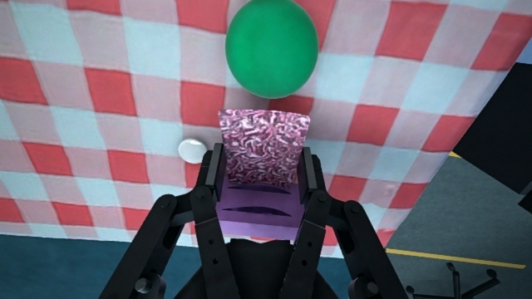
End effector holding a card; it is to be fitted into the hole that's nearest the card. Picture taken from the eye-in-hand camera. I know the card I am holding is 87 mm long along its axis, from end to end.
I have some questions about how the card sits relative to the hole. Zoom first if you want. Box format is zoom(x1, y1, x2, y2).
zoom(160, 80, 310, 230)
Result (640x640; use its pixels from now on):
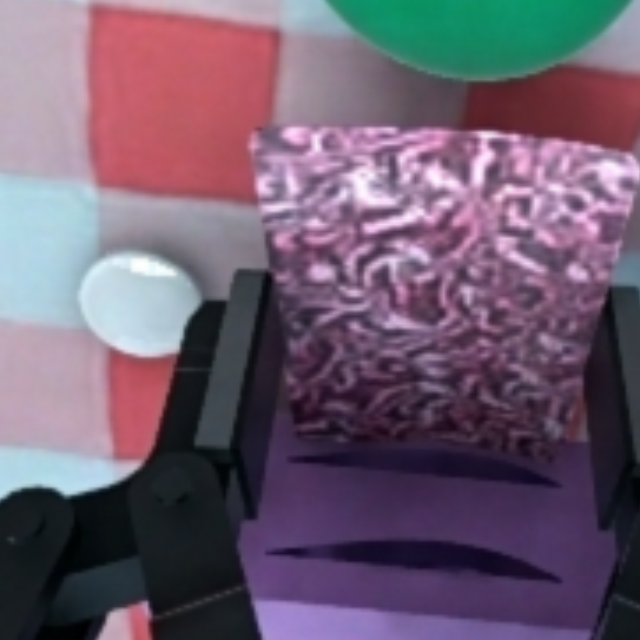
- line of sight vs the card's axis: 31 degrees
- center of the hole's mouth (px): (424, 461)
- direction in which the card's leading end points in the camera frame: [-0.05, 0.64, 0.77]
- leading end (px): (427, 447)
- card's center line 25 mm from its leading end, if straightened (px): (433, 381)
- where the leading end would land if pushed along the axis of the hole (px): (427, 450)
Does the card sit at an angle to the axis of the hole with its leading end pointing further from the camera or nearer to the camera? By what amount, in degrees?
0 degrees
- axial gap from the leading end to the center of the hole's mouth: 1.4 mm
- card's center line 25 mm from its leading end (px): (431, 381)
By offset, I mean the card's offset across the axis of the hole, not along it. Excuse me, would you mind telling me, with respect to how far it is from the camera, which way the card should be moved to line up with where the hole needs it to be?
Nearer the camera
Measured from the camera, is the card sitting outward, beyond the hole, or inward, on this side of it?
Outward
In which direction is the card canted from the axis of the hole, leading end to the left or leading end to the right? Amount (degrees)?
1 degree right
